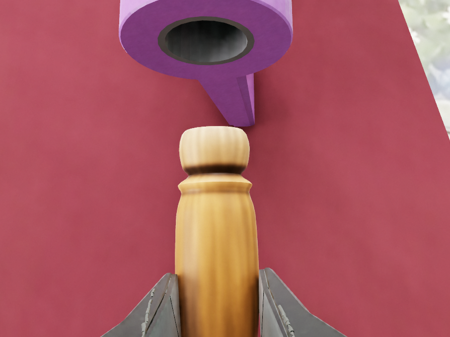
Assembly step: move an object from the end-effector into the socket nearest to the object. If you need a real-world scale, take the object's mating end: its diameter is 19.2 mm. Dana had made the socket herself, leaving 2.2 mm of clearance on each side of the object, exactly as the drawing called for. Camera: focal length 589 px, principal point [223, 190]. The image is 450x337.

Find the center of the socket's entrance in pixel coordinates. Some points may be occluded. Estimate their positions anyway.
[206, 42]
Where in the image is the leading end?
[213, 130]
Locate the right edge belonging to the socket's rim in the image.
[247, 42]
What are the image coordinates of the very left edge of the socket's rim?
[164, 42]
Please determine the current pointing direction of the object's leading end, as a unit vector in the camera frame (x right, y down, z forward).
[-0.02, -1.00, 0.09]
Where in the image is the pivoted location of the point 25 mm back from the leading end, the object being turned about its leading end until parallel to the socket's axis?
[214, 223]
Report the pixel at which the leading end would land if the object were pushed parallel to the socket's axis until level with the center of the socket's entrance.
[213, 27]
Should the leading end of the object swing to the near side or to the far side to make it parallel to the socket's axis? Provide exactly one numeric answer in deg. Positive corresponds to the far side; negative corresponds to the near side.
10.0
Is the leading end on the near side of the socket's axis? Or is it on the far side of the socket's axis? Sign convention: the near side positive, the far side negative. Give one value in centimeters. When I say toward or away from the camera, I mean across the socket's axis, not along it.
0.82
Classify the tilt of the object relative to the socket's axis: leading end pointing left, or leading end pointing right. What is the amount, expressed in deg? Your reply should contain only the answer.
1.0 degrees left
